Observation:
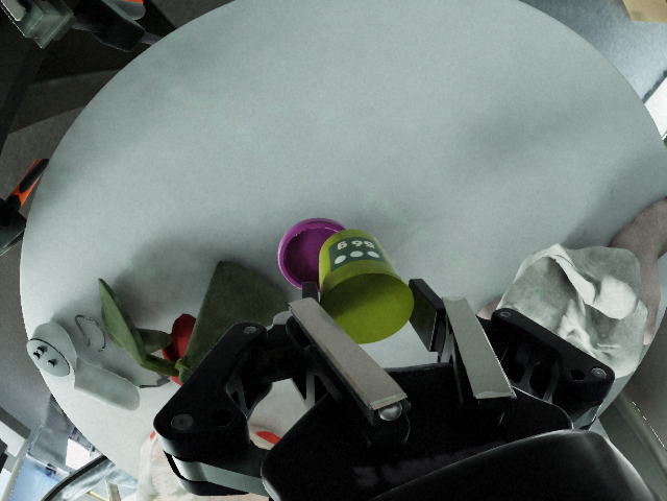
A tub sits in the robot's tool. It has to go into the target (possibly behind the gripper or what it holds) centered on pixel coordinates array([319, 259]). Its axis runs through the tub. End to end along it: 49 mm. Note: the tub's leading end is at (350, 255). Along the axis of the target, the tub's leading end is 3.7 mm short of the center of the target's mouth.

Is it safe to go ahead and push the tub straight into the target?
No. Swing the tub's back end 4.7° towards the camera, pivoting on its leading end. Shift the tub 19.0 mm left and 2.0 mm away from the camera. Then slide it straight in.
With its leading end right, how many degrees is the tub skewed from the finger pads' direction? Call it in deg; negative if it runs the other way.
0.2
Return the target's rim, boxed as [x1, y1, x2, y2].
[284, 227, 353, 288]
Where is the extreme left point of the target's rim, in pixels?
(284, 264)
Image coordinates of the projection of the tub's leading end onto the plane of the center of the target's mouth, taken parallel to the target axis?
(349, 252)
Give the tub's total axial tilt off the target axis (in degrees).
4.7
